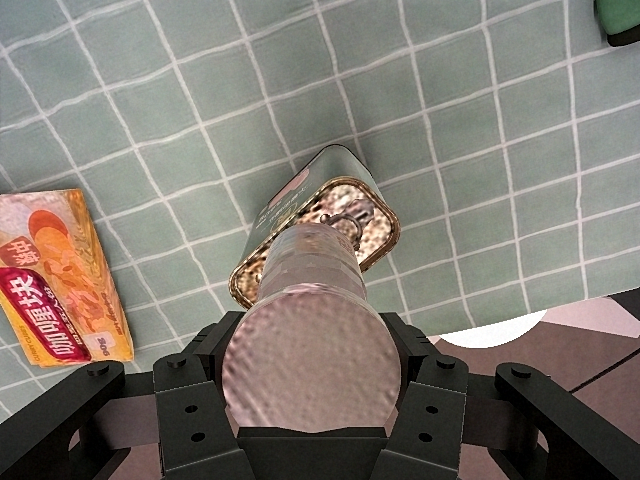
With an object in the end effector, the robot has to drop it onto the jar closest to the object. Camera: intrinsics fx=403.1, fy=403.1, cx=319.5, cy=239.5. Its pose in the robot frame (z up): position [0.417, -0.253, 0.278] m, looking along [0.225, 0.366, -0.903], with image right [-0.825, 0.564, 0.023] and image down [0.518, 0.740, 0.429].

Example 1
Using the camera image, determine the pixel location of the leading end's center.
[311, 363]
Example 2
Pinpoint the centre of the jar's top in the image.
[311, 313]
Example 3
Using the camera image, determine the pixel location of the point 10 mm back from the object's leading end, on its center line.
[311, 378]
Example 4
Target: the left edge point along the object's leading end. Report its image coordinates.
[228, 364]
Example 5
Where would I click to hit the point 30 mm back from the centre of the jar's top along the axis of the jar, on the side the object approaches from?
[312, 362]
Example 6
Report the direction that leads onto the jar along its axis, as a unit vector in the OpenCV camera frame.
[-0.02, -0.43, 0.90]
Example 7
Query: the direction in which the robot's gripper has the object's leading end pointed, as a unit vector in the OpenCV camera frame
[-0.02, -0.16, 0.99]
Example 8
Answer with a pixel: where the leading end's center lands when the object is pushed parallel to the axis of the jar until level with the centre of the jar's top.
[311, 294]
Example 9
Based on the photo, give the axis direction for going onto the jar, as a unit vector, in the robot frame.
[0.00, 0.00, -1.00]
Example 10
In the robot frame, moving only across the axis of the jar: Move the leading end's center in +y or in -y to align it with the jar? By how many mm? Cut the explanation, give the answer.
+y, 8.0 mm
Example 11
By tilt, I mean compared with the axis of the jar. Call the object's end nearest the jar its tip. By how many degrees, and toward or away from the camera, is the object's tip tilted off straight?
16 degrees, away from the camera.
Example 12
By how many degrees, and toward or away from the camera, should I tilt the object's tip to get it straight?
16 degrees, toward the camera.
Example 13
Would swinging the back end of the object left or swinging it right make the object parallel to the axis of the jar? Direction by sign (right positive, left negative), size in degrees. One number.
0
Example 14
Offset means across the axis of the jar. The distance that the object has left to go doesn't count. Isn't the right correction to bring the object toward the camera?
No
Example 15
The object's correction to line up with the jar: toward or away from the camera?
Away
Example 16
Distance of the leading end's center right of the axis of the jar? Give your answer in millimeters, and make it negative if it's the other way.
-0.2
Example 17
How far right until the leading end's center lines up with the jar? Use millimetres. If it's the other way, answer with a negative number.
0.2
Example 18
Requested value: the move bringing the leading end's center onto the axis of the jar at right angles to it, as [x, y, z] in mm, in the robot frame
[5.3, 8.0, 0.0]
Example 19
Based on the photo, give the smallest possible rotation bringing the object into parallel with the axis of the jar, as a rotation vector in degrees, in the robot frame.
[-13, 9, 0]
